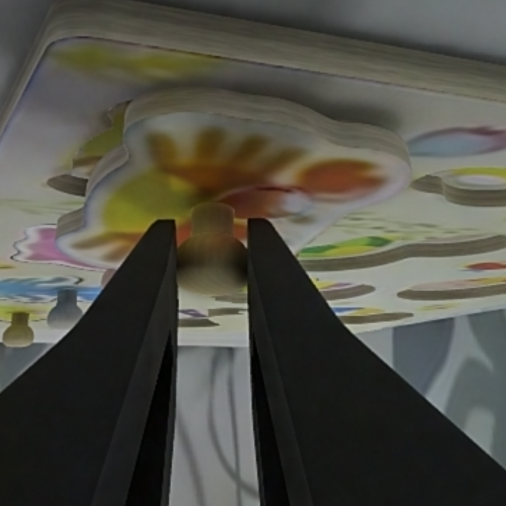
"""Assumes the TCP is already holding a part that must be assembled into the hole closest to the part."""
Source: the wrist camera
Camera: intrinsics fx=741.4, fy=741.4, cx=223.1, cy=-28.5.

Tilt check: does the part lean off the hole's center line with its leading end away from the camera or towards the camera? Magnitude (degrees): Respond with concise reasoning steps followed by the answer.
If it were straight, the part would be seen about 76° from end-on
It's seen about 65° from end-on
Its rear end leans 76 - 65 = 11° towards the camera, so its leading end points away from the camera
Final answer: away, 11 deg
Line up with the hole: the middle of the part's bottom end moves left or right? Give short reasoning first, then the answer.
Leading end at (220, 193), hole at (202, 163)
Gap along the axis ≈ 6.6 mm
Pushed straight in, it lands at (220, 152)
Its miss has a component of 18.1 px right
Scale that way ≈ 5.95 px/mm
Offset = 18.1 / 5.95 = 3.0 mm
Final answer: left
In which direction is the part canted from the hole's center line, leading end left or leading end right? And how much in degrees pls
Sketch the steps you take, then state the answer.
Leading end at (220, 193)
10 mm back along its center line: (220, 256)
If it were straight, that would be at (221, 259)
The difference has a component of 0.7 px left
At about 6.58 px/mm, that's 0.7 / 6.58 = 0.1 mm
Its rear end leans asin(0.1 / 10) = 1° that way, so its leading end points right
Final answer: right, 1 deg
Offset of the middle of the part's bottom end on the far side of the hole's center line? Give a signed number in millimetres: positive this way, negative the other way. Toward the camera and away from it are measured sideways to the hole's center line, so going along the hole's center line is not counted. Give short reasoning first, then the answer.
Leading end at (220, 193), hole at (202, 163)
Gap along the axis ≈ 6.6 mm
Pushed straight in, it lands at (220, 152)
Its miss has a component of 11.4 px towards the camera
Scale that way ≈ 1.74 px/mm
Offset = 11.4 / 1.74 = 6.6 mm
Final answer: -6.6
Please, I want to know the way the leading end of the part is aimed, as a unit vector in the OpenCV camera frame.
[0.00, -0.75, 0.66]
